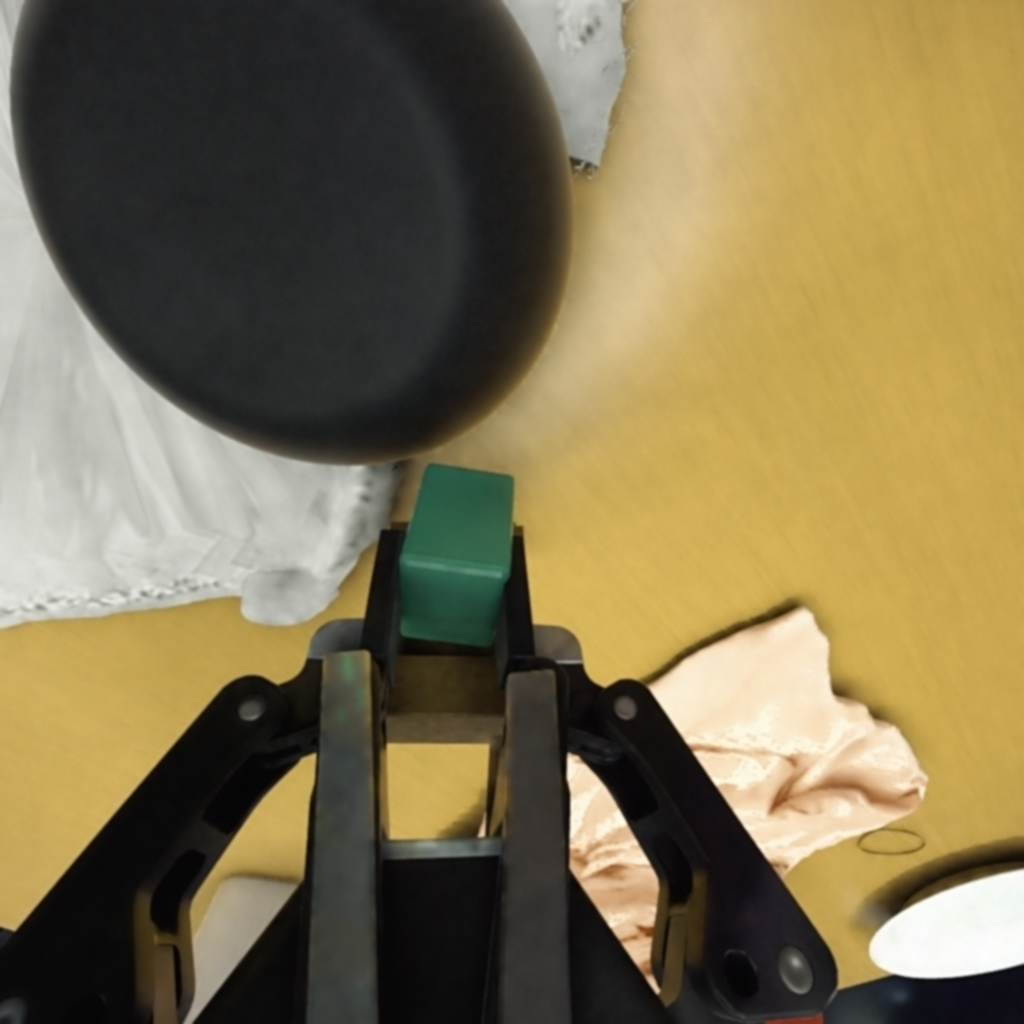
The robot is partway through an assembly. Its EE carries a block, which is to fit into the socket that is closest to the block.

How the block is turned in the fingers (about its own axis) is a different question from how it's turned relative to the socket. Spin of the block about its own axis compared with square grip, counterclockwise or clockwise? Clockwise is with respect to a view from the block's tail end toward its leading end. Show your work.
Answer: Across its leading end, its midline runs from (412, 585) to (496, 596)
Square in the fingers, that would run from (412, 588) to (496, 592)
So it's rolled about 6° clockwise
Final answer: Clockwise
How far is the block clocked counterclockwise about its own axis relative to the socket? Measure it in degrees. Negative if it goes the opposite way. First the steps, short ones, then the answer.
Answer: Across its leading end, its midline runs from (412, 585) to (496, 596)
Matched to the socket, that would run from (412, 587) to (496, 593)
So it's rolled about 4° clockwise
Final answer: -4
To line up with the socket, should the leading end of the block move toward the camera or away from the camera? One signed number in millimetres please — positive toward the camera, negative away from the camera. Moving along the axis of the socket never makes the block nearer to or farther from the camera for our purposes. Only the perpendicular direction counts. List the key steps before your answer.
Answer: Leading end at (454, 590), socket at (449, 593)
Gap along the axis ≈ 4.7 mm
Pushed straight in, it lands at (454, 597)
Its miss has a component of 4.9 px toward the camera
Scale that way ≈ 2.49 px/mm
Offset = 4.9 / 2.49 = 2.0 mm
Final answer: -2.0
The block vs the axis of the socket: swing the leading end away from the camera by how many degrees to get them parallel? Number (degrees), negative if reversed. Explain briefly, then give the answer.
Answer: Leading end at (454, 590)
30 mm back along its center line: (462, 529)
If it were straight, that would be at (452, 535)
The difference has a component of 6.0 px away from the camera
At about 2.65 px/mm, that's 6.0 / 2.65 = 2.3 mm
Its tail end leans asin(2.3 / 30) = 4° that way, so its leading end points toward the camera
Final answer: 4
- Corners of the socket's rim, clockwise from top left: (409, 539), (497, 542), (496, 656), (390, 655)
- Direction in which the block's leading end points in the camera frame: [-0.16, 0.71, 0.68]
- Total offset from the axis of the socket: 2.7 mm
